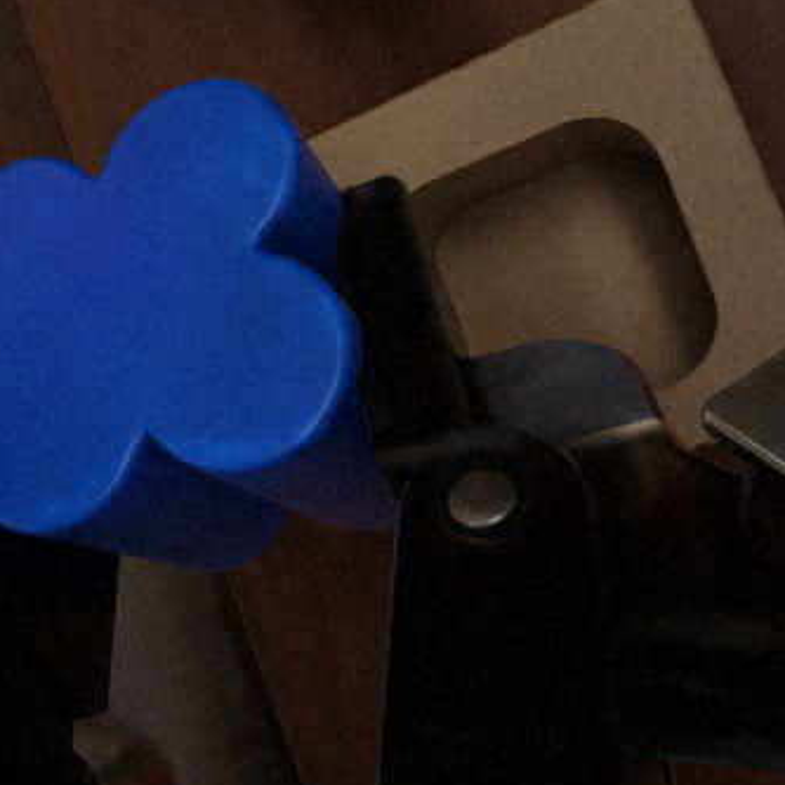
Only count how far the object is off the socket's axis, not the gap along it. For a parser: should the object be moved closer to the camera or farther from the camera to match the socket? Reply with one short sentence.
It should be moved closer to the camera.
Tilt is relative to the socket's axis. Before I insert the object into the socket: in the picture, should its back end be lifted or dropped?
Dropped
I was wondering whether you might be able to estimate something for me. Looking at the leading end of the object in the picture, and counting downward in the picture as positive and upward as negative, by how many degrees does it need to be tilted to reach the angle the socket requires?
-14°
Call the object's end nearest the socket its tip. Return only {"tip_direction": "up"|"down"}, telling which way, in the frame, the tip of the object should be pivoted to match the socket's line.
{"tip_direction": "up"}
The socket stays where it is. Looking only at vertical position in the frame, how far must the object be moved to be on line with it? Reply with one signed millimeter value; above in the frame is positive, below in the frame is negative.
+19.0 mm
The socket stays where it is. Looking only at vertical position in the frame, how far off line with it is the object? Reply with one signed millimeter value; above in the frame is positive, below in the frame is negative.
-19.0 mm
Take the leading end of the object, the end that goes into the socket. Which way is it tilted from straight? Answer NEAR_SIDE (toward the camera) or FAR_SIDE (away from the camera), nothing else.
FAR_SIDE
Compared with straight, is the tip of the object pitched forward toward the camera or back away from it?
The tip is pitched back away from the camera.
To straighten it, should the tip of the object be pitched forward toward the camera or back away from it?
The tip should be pitched forward toward the camera.
